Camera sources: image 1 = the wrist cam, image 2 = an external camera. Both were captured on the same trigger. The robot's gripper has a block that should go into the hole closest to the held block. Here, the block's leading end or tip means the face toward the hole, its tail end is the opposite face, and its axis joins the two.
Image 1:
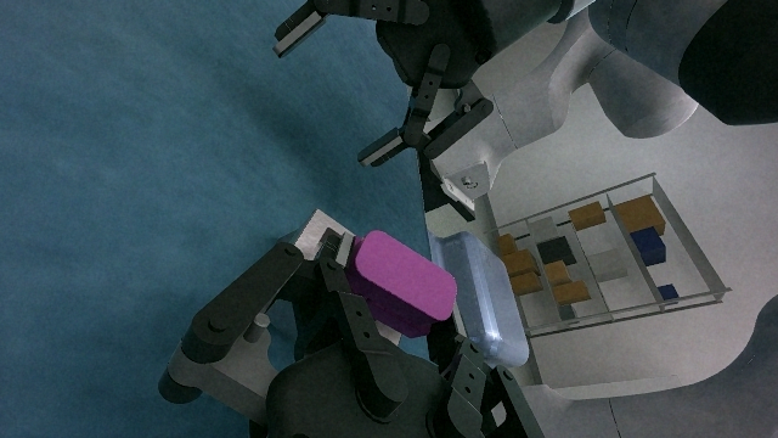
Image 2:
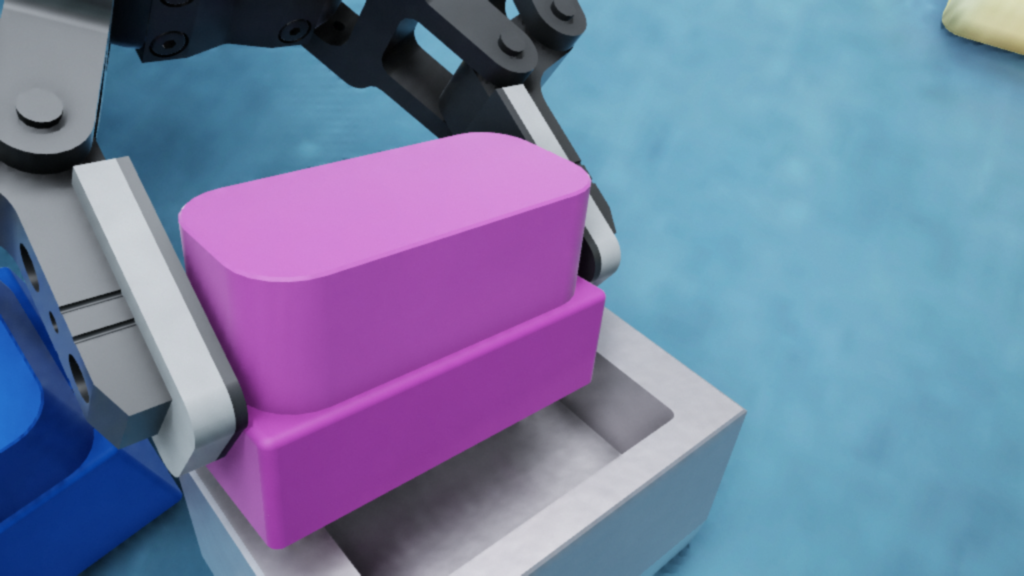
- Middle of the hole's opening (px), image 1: [358, 273]
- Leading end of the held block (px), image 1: [377, 291]
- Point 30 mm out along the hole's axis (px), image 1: [383, 257]
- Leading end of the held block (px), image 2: [400, 403]
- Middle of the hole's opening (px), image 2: [491, 441]
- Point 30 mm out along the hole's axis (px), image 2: [502, 312]
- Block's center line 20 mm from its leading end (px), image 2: [402, 302]
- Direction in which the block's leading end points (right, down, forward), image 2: [-0.09, 0.85, 0.51]
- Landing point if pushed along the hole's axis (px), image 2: [401, 443]
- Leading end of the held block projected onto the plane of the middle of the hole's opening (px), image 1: [369, 296]

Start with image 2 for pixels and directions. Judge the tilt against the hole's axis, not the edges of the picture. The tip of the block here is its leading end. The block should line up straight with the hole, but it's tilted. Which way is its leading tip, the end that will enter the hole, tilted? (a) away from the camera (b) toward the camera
b

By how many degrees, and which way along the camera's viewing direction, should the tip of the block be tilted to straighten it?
7.4° away from the camera

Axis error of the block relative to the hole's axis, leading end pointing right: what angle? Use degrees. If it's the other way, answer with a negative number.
-1.1

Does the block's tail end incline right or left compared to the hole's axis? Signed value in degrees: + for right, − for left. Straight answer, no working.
1.1

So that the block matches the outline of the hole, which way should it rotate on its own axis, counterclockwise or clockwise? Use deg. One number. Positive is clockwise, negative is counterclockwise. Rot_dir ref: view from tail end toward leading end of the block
1.0

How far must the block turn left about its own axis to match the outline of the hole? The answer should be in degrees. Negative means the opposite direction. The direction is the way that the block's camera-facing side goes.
1.0

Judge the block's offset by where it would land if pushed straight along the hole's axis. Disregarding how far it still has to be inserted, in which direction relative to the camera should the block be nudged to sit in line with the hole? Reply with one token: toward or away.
away

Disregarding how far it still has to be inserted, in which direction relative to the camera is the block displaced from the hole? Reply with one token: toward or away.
toward
